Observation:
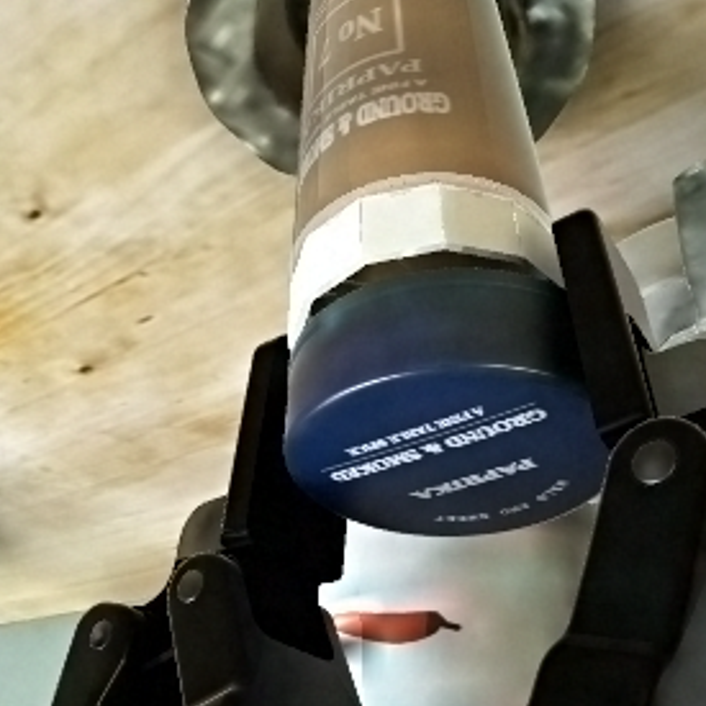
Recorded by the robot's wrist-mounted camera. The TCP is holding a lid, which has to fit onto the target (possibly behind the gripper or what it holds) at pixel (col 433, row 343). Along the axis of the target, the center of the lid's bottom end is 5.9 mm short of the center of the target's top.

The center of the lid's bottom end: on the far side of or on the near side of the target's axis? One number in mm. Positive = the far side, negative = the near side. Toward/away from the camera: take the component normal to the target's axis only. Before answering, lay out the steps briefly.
Leading end at (455, 379), target at (433, 343)
Gap along the axis ≈ 5.9 mm
Pushed straight on, it lands at (452, 349)
Its miss has a component of 7.6 px to the far side
Scale that way ≈ 3.76 px/mm
Offset = 7.6 / 3.76 = 2.0 mm
Final answer: 2.0
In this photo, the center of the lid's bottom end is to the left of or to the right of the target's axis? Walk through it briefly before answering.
Leading end at (455, 379), target at (433, 343)
Gap along the axis ≈ 5.9 mm
Pushed straight on, it lands at (452, 349)
Its miss has a component of 18.2 px right
Scale that way ≈ 6.29 px/mm
Offset = 18.2 / 6.29 = 2.9 mm
Final answer: Right
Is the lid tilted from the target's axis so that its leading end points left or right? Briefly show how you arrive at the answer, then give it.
Leading end at (455, 379)
10 mm back along its center line: (457, 433)
If it were straight, that would be at (461, 433)
The difference has a component of 4.1 px left
At about 6.74 px/mm, that's 4.1 / 6.74 = 0.6 mm
Its tail end leans asin(0.6 / 10) = 3° that way, so its leading end points right
Final answer: Right
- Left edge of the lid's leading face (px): (292, 386)
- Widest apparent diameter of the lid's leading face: 332 px
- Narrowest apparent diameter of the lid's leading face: 192 px
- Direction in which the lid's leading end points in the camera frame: [0.02, -0.69, 0.73]
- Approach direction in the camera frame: [-0.05, -0.69, 0.73]
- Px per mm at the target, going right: 6.3
